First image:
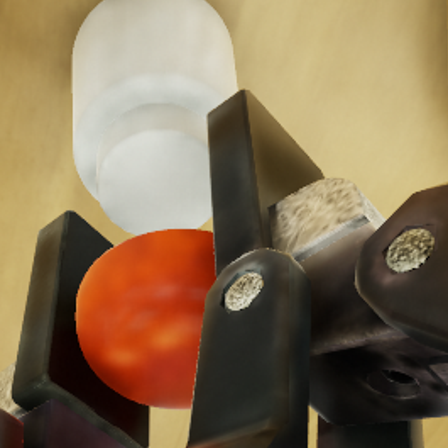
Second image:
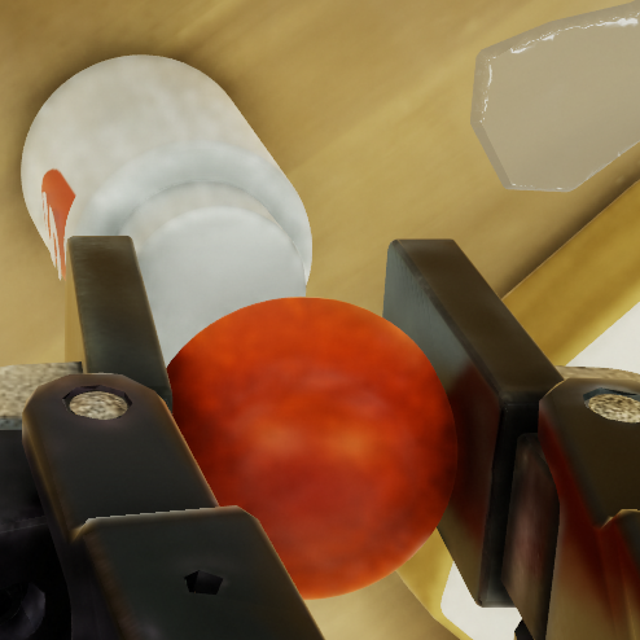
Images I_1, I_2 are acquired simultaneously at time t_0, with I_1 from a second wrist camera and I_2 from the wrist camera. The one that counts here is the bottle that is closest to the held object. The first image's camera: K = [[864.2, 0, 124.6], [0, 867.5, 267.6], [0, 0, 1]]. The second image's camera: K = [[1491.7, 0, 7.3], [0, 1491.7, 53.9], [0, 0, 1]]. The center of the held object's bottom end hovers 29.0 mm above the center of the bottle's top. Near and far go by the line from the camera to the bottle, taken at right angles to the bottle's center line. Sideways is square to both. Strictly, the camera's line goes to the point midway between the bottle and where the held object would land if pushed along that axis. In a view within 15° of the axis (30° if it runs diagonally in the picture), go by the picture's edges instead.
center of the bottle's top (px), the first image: (160, 188)
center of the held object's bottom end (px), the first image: (180, 304)
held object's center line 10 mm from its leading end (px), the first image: (181, 357)
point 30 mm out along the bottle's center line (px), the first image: (167, 303)
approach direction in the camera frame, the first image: [0.00, -0.61, 0.79]
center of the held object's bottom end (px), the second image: (293, 431)
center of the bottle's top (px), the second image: (216, 297)
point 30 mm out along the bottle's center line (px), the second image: (290, 417)
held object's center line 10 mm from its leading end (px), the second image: (315, 488)
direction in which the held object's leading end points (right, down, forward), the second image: [-0.02, -0.28, 0.96]
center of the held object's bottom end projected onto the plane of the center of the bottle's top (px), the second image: (221, 313)
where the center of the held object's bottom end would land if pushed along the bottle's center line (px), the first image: (171, 194)

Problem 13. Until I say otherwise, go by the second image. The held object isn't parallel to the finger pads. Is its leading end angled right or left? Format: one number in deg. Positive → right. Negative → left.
0

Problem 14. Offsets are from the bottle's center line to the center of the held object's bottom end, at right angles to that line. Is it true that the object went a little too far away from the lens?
Yes

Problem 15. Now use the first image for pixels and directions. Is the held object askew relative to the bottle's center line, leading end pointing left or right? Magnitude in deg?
right, 2 degrees
